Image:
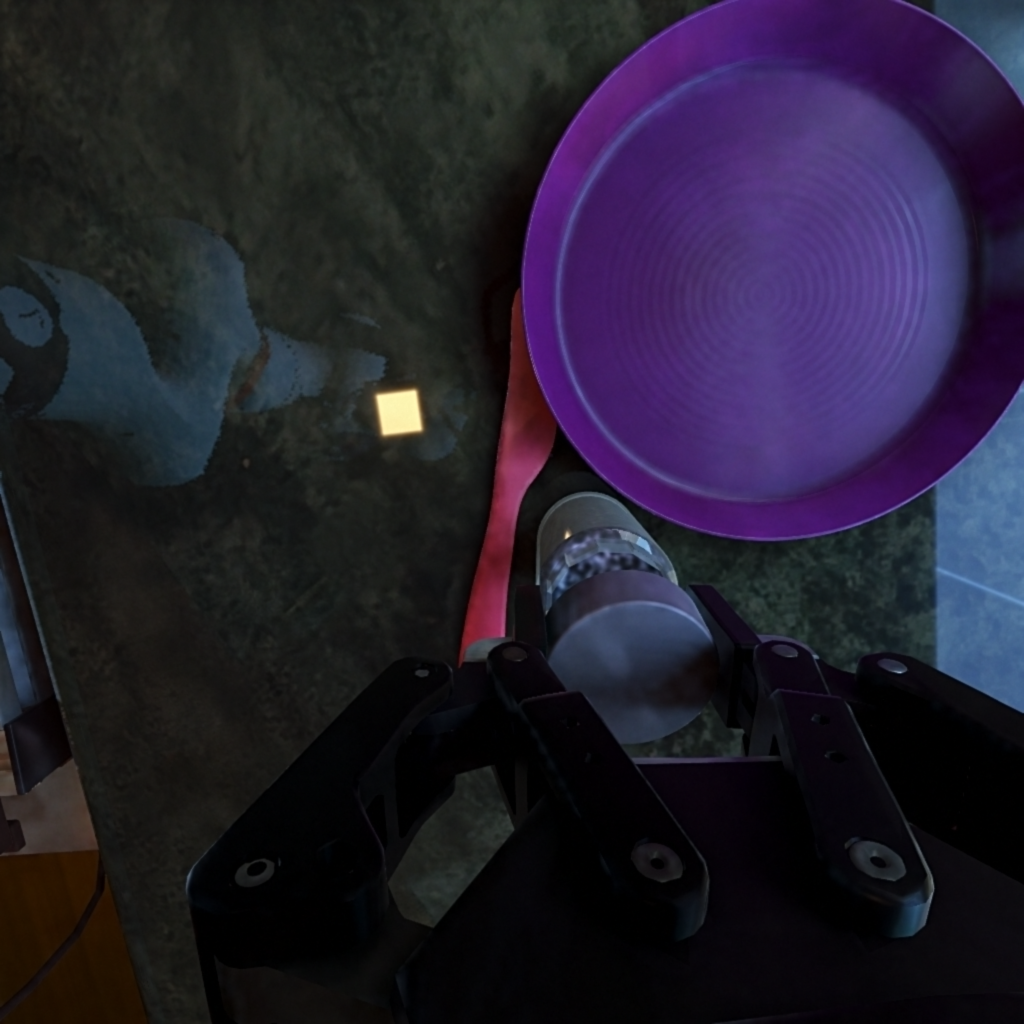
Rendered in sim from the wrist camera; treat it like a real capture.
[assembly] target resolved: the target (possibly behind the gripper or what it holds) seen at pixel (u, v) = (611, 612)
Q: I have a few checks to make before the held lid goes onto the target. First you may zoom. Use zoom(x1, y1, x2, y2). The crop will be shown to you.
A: zoom(490, 520, 780, 810)
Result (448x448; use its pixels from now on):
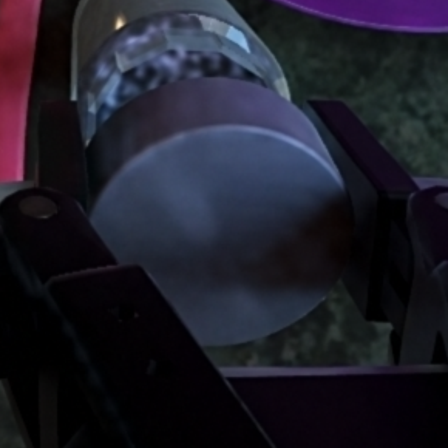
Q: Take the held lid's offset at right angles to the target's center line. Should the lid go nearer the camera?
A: Yes
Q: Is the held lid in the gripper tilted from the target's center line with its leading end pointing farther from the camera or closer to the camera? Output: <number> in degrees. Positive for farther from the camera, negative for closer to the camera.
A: -14.0
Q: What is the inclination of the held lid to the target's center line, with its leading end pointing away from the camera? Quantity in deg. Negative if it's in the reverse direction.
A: -14.0
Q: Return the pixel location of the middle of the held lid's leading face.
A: (200,186)
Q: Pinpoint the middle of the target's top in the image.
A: (188,142)
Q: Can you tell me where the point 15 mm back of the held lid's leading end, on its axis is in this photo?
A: (218,244)
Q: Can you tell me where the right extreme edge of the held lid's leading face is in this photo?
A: (324,150)
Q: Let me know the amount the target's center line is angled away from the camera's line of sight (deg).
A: 20.5 degrees
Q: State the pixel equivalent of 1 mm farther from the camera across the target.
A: 5.4
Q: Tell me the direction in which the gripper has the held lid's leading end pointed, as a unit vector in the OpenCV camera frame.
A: [-0.01, -0.40, 0.92]
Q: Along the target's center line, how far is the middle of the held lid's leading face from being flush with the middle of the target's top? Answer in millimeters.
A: 7.7 mm
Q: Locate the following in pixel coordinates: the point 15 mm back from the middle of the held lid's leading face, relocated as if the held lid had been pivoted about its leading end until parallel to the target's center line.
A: (213,224)
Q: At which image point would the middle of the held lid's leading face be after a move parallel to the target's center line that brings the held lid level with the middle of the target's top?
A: (195,169)
